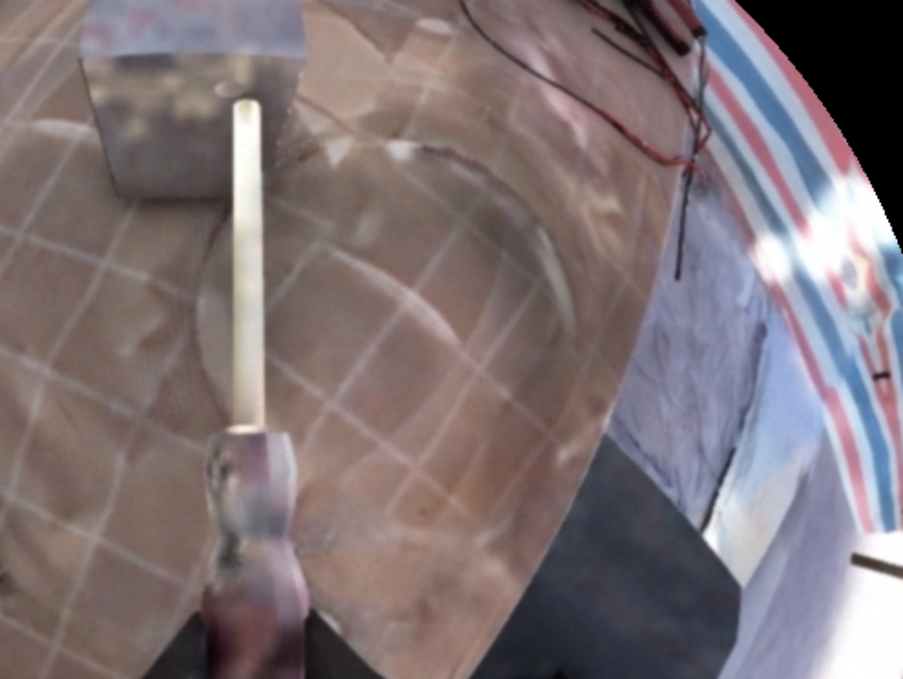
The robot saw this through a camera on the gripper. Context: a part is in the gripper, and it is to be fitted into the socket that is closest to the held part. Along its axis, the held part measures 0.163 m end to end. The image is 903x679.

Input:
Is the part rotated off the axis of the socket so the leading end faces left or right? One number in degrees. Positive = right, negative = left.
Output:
-1
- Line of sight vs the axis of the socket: 49°
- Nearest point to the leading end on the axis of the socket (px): (230, 98)
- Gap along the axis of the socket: 3 mm
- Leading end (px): (246, 106)
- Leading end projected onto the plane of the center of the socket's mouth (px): (246, 97)

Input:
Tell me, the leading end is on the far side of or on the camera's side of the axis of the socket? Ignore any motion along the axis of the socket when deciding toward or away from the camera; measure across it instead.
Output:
Far side

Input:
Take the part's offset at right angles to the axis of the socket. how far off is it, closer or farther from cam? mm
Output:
farther, 4 mm
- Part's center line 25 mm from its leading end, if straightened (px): (249, 187)
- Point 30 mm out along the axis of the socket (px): (232, 187)
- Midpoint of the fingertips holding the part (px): (254, 630)
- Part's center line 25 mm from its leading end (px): (251, 186)

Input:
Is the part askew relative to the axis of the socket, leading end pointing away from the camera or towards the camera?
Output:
Away
